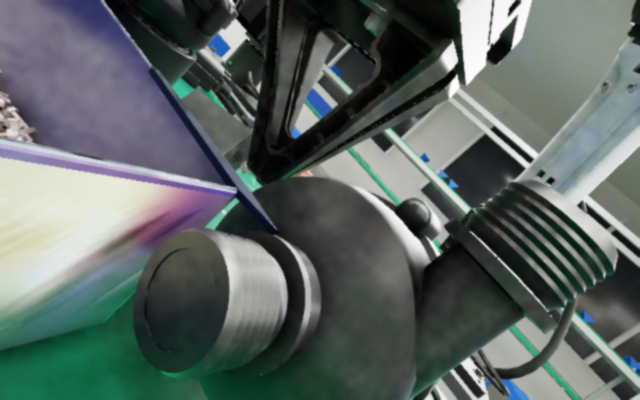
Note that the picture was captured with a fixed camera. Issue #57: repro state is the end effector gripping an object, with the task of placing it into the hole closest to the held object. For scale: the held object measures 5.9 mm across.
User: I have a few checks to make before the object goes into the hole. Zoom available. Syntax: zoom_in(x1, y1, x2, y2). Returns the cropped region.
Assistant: zoom_in(190, 100, 290, 200)
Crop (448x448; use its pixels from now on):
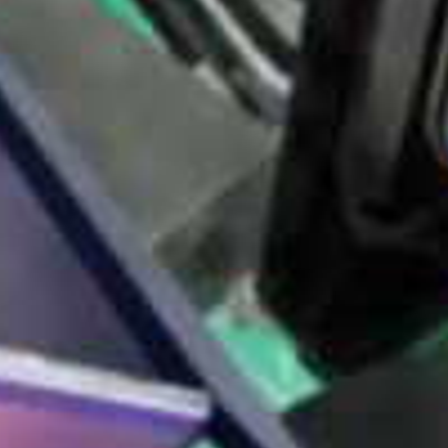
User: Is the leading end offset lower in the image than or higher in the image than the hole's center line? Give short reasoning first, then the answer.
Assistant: Leading end at (236, 289), hole at (216, 250)
Gap along the axis ≈ 3.8 mm
Pushed straight in, it lands at (206, 265)
Its miss has a component of 17.5 px toward the bottom of the picture
Scale that way ≈ 11.09 px/mm
Offset = 17.5 / 11.09 = 1.6 mm
Answer: lower
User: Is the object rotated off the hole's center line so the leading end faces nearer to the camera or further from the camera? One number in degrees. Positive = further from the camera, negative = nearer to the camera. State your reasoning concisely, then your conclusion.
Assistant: If it were straight, the object would be seen about 63° from end-on
It's seen about 65° from end-on
Its tail end leans 65 - 63 = 2° further from the camera, so its leading end points nearer to the camera
Answer: -2
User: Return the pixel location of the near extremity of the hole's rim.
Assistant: (201, 238)
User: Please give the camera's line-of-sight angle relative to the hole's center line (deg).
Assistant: 61°
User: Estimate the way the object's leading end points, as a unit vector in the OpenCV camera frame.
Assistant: [-0.80, -0.57, 0.19]
